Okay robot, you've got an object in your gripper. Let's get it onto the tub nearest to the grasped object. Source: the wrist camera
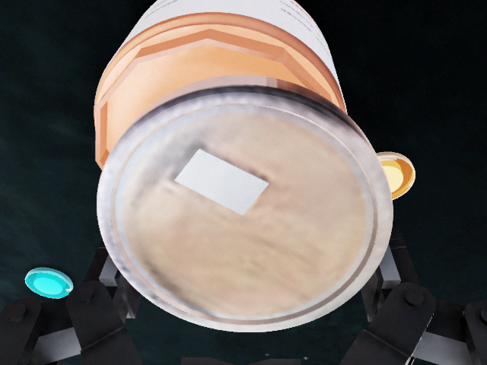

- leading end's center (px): x=244, y=211
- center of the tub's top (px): x=217, y=161
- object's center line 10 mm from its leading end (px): x=242, y=230
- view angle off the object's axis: 33 degrees
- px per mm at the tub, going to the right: 3.2
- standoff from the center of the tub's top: 10.9 mm
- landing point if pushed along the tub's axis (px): x=245, y=188
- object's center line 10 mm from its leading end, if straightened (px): x=242, y=235
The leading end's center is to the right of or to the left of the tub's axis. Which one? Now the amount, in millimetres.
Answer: 10.0 mm right
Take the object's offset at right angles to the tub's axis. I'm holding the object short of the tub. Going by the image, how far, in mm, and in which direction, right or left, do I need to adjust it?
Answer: 10.0 mm, left
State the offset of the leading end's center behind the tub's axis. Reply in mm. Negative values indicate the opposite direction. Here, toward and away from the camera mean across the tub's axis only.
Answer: +10.1
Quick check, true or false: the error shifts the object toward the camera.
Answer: False
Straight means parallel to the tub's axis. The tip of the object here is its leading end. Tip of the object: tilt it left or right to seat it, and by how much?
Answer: Left by 2°
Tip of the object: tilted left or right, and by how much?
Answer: Right by 2°
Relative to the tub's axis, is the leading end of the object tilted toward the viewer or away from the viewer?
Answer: away
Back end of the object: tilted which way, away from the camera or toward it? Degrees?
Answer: Toward the camera, 11°
